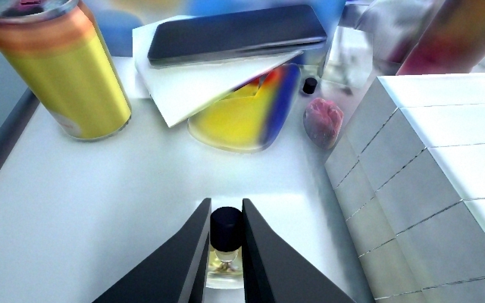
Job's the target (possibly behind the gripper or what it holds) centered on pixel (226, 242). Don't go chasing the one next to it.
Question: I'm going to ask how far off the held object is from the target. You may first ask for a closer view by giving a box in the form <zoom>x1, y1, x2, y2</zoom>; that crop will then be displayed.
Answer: <zoom>180, 170, 280, 270</zoom>
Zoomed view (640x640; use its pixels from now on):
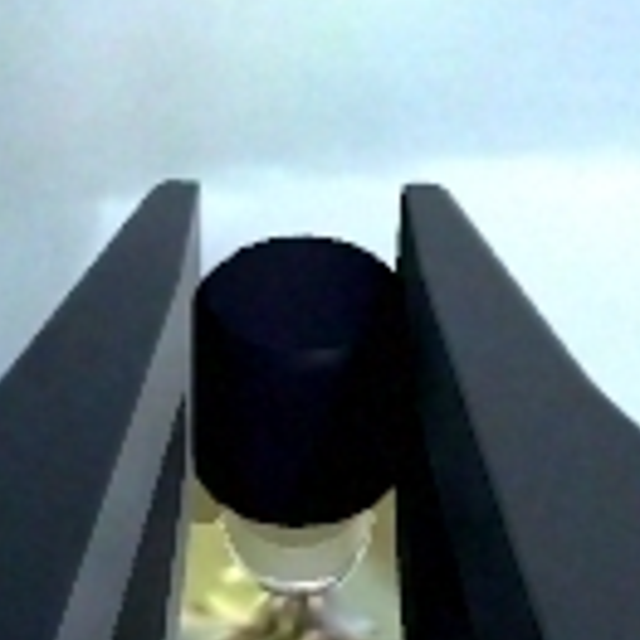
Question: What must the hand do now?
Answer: Tilt the held object's upper end 33° closer to the camera, pivoting on its bottom. Move the held object 0.7 mm farther from the camera. Then guide it straight on.
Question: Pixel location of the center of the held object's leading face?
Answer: (298, 455)
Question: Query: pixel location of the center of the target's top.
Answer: (298, 465)
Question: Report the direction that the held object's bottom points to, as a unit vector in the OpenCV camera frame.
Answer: [-0.05, 0.93, 0.36]
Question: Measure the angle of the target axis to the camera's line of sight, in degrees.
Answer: 16°
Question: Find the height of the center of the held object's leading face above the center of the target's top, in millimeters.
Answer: 5.1 mm
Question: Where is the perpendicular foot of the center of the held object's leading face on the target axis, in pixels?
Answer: (298, 444)
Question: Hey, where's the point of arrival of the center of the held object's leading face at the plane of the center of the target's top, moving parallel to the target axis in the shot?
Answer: (298, 475)
